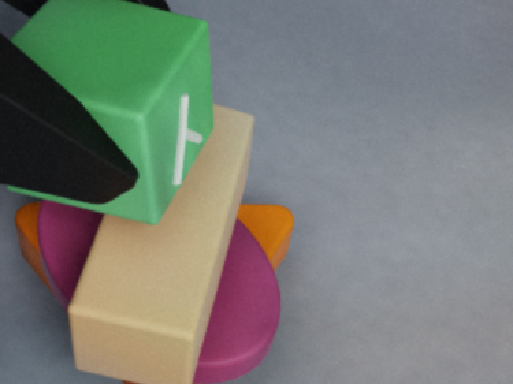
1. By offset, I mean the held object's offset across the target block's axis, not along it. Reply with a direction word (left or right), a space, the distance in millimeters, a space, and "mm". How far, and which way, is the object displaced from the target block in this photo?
left 9.8 mm
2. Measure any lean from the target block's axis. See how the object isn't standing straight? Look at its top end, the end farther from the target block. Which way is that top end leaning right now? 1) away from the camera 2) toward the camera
1
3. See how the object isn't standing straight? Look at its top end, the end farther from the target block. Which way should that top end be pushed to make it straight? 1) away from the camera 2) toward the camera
2
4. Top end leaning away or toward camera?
away
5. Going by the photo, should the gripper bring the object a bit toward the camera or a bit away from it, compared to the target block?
A bit toward the camera, 6.4 mm.
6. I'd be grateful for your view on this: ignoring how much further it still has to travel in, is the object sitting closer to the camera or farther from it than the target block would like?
farther
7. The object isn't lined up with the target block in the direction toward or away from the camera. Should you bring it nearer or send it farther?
Nearer
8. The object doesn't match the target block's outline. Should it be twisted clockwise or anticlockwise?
anticlockwise
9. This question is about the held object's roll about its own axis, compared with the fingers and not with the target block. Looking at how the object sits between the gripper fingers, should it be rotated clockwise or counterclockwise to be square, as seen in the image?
Counterclockwise
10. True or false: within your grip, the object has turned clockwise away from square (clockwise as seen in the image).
True
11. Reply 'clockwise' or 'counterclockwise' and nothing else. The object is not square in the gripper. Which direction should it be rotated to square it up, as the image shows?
counterclockwise
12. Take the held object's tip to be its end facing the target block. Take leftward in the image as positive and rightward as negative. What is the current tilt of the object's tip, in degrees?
-6°
